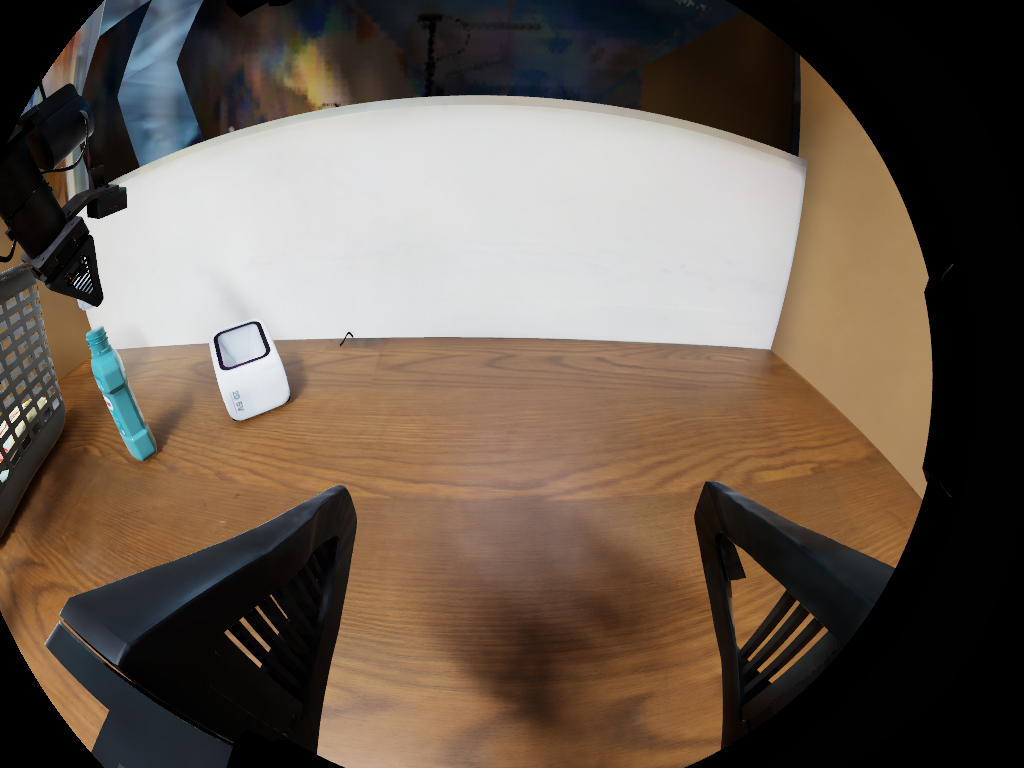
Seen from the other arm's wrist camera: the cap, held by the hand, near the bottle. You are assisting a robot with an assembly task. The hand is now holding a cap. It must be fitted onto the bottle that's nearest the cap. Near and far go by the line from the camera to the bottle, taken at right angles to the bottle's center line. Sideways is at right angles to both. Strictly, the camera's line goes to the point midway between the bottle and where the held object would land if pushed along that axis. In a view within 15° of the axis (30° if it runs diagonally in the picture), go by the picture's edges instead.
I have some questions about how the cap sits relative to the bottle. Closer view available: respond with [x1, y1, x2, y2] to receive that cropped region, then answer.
[60, 250, 160, 350]
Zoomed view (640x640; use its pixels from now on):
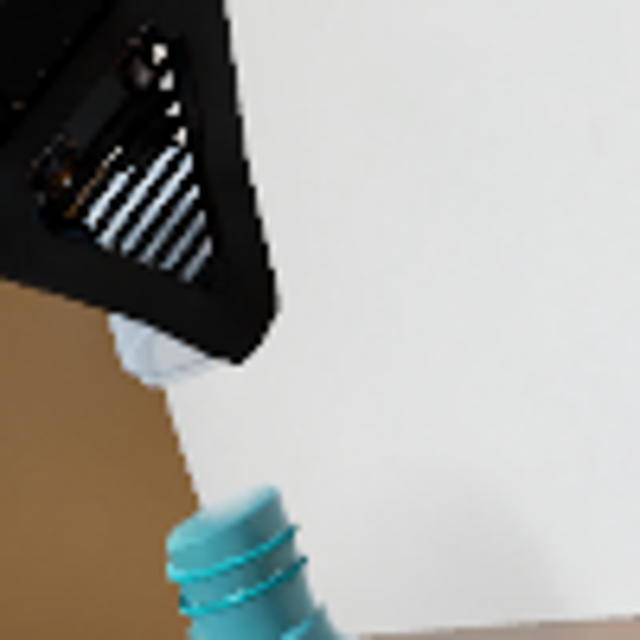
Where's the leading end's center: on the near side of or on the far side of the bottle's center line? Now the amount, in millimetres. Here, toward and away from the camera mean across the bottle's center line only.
Hard to tell from this view: somewhere between 24.0 mm to the near side and 5.0 mm to the far side. I'd look again from closer, or from another side.
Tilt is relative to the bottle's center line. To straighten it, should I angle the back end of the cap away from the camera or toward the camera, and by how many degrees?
Away from the camera, 14 degrees
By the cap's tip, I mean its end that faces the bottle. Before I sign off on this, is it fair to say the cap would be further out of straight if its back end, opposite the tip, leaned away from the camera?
No
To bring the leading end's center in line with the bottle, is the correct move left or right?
Left
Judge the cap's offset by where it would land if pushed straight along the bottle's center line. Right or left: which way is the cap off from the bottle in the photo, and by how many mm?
Right, 6.4 mm
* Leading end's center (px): [204, 341]
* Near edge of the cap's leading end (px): [212, 369]
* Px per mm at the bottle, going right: 4.9
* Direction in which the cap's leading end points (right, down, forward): [-0.24, 0.76, 0.60]
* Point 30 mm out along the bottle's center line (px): [175, 354]
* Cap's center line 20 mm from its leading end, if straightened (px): [177, 234]
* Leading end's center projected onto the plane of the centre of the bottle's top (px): [248, 495]
